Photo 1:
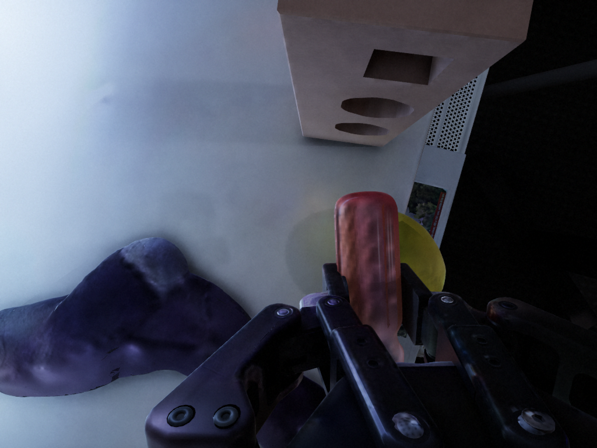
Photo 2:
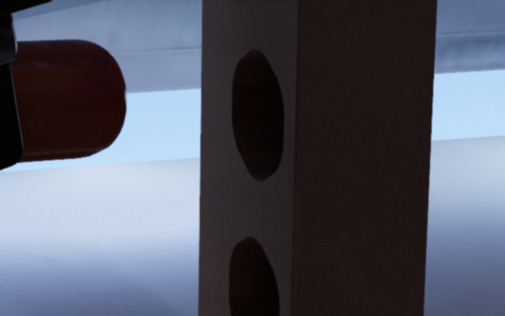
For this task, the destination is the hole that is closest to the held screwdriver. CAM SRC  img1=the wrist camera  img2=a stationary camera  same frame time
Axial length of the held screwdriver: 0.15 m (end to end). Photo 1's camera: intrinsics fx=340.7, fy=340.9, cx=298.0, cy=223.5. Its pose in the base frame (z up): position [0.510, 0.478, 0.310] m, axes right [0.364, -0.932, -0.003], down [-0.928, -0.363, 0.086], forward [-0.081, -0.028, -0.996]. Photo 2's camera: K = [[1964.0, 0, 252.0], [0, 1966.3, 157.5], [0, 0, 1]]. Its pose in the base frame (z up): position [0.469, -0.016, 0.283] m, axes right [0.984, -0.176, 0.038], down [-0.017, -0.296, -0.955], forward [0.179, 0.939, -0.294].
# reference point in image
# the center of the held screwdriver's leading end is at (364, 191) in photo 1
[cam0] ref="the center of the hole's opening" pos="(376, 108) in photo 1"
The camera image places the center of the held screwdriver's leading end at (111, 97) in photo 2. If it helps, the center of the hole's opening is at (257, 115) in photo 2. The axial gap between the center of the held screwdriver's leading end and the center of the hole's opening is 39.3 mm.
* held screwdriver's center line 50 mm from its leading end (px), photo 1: (369, 300)
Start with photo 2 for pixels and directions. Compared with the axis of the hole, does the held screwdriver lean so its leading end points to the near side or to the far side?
far side
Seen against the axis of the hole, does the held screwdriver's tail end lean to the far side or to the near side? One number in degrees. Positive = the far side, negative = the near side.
-11.5
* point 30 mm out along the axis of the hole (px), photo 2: (147, 124)
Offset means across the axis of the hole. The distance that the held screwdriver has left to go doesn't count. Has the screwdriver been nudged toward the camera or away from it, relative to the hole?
Toward it
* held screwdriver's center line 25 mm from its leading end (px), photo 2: (22, 102)
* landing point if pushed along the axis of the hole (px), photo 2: (256, 85)
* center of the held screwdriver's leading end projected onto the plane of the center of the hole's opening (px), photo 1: (377, 104)
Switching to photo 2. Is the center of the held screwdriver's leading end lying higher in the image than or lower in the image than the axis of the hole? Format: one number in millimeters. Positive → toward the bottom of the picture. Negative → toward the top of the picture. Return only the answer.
-8
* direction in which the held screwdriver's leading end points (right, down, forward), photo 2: [0.82, -0.07, 0.57]
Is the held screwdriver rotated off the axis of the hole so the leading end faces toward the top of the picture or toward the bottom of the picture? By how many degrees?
down, 0.9°
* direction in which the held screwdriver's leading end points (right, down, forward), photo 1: [-0.05, -1.00, -0.01]
